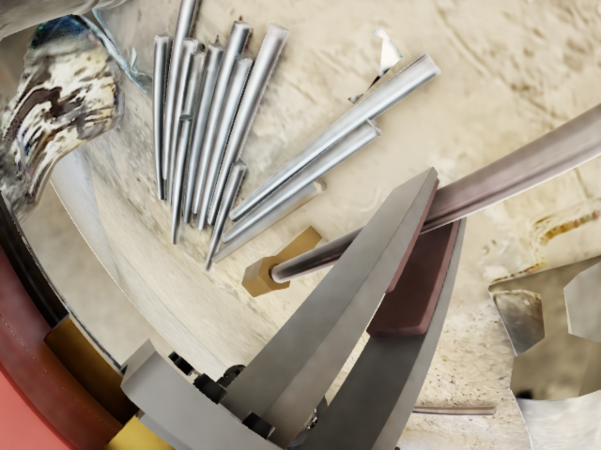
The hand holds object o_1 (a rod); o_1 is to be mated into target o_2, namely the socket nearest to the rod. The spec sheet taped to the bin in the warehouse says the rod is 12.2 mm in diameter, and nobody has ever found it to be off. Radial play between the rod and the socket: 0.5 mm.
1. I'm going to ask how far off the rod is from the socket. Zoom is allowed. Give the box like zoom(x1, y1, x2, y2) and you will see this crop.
zoom(240, 220, 340, 320)
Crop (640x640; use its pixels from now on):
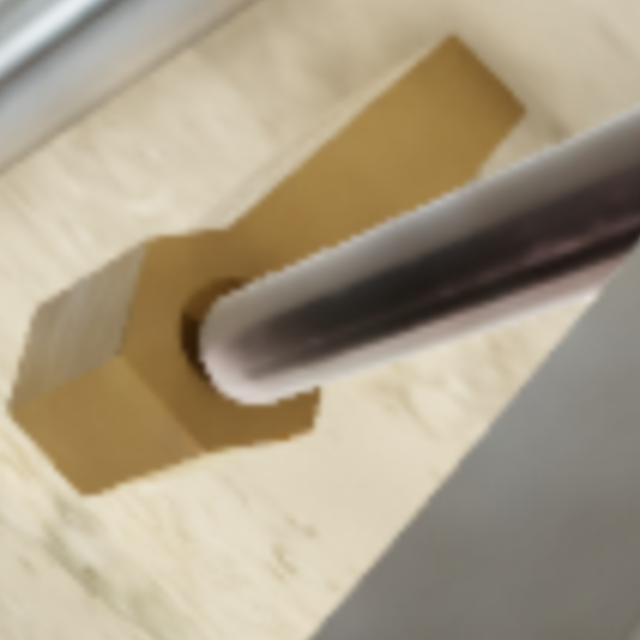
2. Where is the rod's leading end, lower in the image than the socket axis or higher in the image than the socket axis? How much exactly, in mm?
2.0 mm lower
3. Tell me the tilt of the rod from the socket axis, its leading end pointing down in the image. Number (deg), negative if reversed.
-2
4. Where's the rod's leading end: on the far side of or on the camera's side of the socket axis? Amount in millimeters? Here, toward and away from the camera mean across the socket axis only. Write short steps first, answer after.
Leading end at [248, 348], socket at [233, 334]
Gap along the axis ≈ 7.6 mm
Pushed straight in, it lands at [216, 362]
Its miss has a component of 26.6 px towards the camera
Scale that way ≈ 7.76 px/mm
Offset = 26.6 / 7.76 = 3.4 mm
=> 3.4 mm to the camera's side
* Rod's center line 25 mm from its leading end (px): [364, 303]
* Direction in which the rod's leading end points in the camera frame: [-0.51, 0.32, 0.80]
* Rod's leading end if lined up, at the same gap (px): [265, 319]
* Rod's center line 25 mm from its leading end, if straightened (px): [369, 293]
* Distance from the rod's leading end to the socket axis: 4.0 mm
